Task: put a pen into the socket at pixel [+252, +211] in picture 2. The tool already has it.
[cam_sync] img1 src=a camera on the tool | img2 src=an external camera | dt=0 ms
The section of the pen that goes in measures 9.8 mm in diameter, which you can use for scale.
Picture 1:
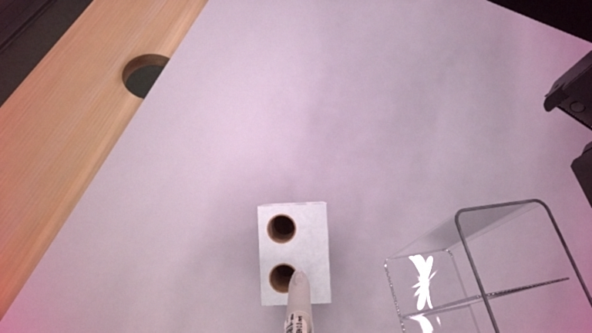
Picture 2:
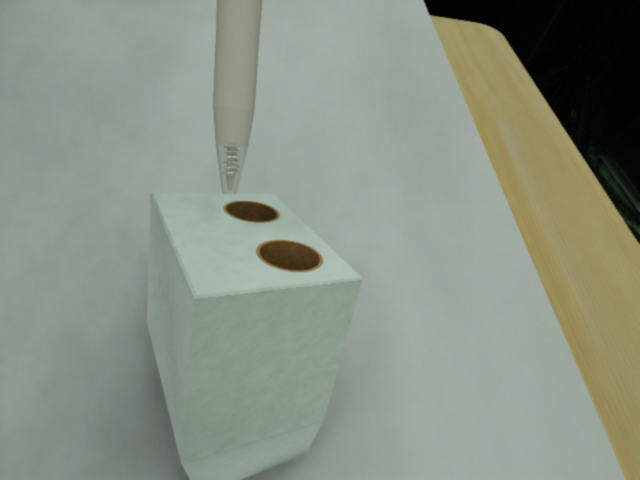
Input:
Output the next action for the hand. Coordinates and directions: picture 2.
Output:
Swing the pen's tail end 3° right and 9° towards the camera, pivoting on its leading end. Move the pen 6.4 mm right and 7.9 mm away from the camera. Then push it straight in.
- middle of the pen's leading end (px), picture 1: (299,270)
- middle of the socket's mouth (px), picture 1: (283,278)
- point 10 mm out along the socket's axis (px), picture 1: (282,282)
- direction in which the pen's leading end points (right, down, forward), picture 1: [0.01, -0.11, 0.99]
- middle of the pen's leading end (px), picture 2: (229,194)
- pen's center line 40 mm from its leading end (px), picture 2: (238,21)
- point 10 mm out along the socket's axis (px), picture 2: (256,177)
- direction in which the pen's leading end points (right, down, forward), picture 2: [-0.11, 0.96, 0.27]
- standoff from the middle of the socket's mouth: 6.8 mm
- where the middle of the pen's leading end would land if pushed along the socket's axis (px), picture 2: (226,219)
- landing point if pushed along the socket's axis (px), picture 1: (299,267)
